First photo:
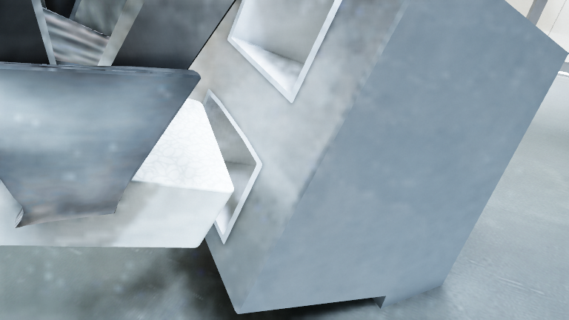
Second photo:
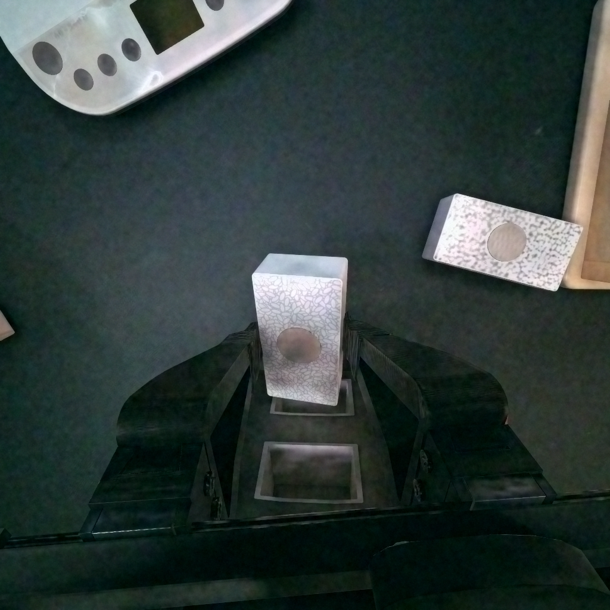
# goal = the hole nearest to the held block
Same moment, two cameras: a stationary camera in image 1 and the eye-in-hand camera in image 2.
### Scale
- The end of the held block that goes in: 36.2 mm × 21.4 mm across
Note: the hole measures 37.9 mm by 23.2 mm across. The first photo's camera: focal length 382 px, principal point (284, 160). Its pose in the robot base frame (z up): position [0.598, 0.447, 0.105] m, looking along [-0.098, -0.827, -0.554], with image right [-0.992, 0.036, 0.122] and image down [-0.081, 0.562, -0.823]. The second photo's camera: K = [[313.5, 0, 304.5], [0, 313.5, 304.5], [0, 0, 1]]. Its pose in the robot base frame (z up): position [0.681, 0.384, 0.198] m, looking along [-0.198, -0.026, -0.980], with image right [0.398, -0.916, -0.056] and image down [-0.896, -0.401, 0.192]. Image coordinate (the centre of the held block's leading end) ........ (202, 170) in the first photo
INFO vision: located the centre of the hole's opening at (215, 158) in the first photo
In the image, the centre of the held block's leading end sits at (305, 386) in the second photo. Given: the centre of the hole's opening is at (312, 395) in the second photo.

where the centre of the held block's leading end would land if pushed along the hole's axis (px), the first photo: (216, 172)

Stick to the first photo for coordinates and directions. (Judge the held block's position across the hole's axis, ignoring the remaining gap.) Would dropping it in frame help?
No

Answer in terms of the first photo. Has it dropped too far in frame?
Yes
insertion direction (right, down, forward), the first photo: [0.80, 0.13, 0.59]
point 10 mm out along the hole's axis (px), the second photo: (312, 381)
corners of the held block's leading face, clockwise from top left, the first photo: (202, 101), (237, 192), (201, 248), (176, 154)
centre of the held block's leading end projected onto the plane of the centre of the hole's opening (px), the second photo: (306, 392)
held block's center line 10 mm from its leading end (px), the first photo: (166, 165)

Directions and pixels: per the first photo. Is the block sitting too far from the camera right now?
No

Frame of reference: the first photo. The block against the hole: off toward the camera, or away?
toward the camera

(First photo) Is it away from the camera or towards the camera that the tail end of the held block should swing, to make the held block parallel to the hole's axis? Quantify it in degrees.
away, 1°
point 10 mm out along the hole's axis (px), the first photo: (182, 153)

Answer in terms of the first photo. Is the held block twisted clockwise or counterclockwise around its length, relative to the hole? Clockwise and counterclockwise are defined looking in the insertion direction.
clockwise

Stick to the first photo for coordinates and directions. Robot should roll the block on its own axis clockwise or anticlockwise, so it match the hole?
anticlockwise
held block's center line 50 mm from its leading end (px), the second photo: (302, 306)
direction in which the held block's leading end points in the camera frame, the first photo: [0.79, 0.15, 0.60]
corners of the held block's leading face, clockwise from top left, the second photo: (279, 368), (341, 376), (337, 406), (267, 396)
